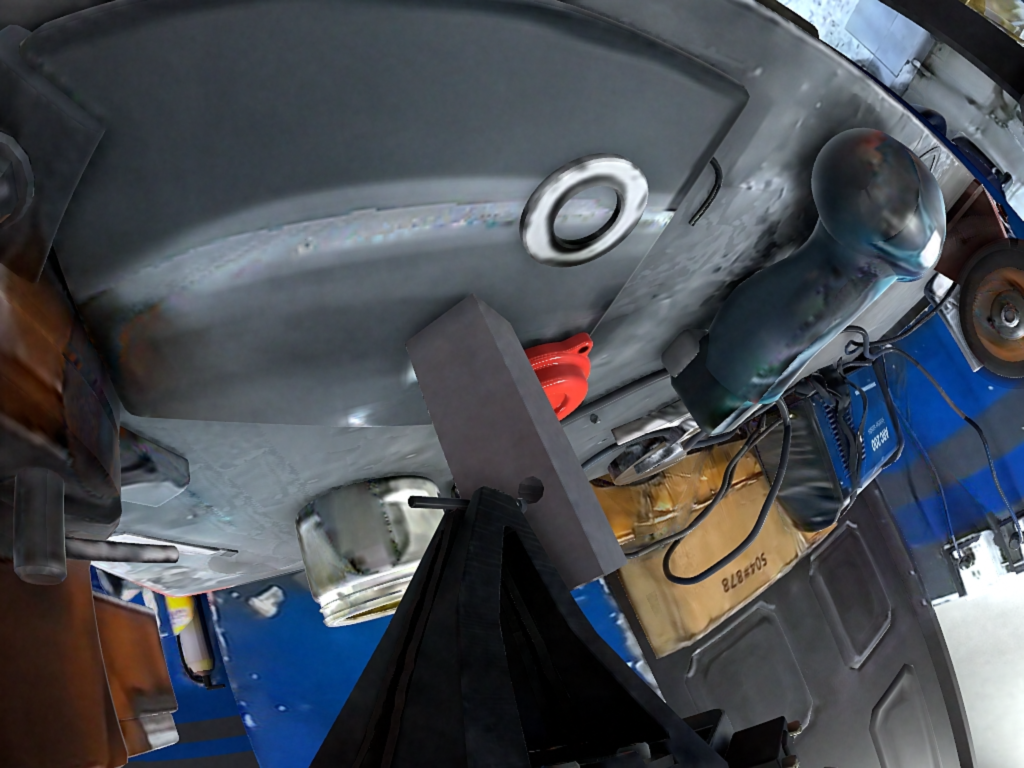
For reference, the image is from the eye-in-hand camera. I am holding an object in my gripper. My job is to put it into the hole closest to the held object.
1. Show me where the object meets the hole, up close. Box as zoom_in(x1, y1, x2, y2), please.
zoom_in(400, 420, 560, 580)
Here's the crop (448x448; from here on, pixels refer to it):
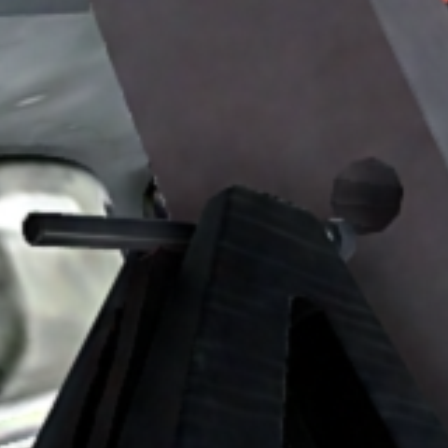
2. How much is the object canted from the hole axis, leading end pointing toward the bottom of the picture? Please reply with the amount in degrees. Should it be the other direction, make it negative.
-0.9
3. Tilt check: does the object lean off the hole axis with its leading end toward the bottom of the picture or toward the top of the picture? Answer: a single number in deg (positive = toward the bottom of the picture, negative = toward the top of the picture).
-0.9
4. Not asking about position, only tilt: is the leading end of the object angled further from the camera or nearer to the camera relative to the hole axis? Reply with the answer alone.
nearer
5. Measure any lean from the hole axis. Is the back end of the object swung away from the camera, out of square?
Yes
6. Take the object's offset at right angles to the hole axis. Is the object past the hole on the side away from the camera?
Yes
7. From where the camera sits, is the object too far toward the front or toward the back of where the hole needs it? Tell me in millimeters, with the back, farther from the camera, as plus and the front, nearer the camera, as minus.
+1.2 mm
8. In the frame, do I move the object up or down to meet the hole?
up
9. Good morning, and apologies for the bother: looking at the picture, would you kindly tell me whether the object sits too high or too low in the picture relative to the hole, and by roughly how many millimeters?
Too low, by 4.4 mm
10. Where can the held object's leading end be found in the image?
[340, 241]
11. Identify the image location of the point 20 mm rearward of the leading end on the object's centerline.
[191, 237]
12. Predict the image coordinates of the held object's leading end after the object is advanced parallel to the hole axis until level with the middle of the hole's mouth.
[351, 241]
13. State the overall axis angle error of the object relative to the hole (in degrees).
12.1
